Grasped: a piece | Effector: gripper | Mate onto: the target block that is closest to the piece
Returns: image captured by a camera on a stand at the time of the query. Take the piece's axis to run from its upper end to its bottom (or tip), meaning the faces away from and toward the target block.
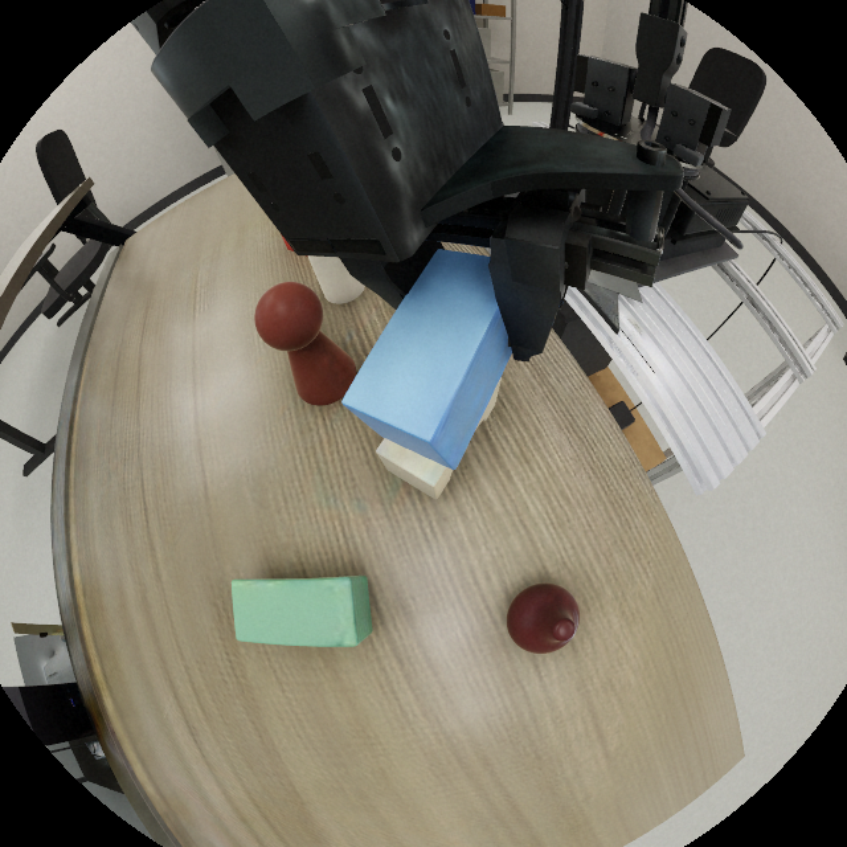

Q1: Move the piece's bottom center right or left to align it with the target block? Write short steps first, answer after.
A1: Bottom at [456, 375], target block at [441, 411]
Gap along the axis ≈ 35.9 mm
Pushed straight on, it lands at [455, 419]
Its miss has a component of 14.1 px right
Scale that way ≈ 2.32 px/mm
Offset = 14.1 / 2.32 = 6.1 mm
Final answer: left

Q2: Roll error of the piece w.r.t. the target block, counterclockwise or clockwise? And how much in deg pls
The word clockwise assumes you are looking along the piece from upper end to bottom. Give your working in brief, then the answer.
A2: Across its bottom, its midline runs from [416, 453] to [490, 310]
Matched to the target block, that would run from [411, 451] to [495, 311]
So it's rolled about 3° counterclockwise
Final answer: 3° counterclockwise

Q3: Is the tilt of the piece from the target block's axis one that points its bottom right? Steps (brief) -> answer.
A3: Bottom at [456, 375]
20 mm back along its center line: [440, 342]
If it were straight, that would be at [457, 339]
The difference has a component of 16.6 px left
At about 3.51 px/mm, that's 16.6 / 3.51 = 4.7 mm
Its upper end leans asin(4.7 / 20) = 14° that way, so its bottom points right
Final answer: yes

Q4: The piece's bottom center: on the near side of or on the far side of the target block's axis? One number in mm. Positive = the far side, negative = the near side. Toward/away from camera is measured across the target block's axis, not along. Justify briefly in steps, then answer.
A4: Bottom at [456, 375], target block at [441, 411]
Gap along the axis ≈ 35.9 mm
Pushed straight on, it lands at [455, 419]
Its miss has a component of 7.5 px to the near side
Scale that way ≈ 2.12 px/mm
Offset = 7.5 / 2.12 = 3.5 mm
Final answer: -3.5

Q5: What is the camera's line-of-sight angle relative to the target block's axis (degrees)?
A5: 25

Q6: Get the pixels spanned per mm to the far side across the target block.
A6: 2.1
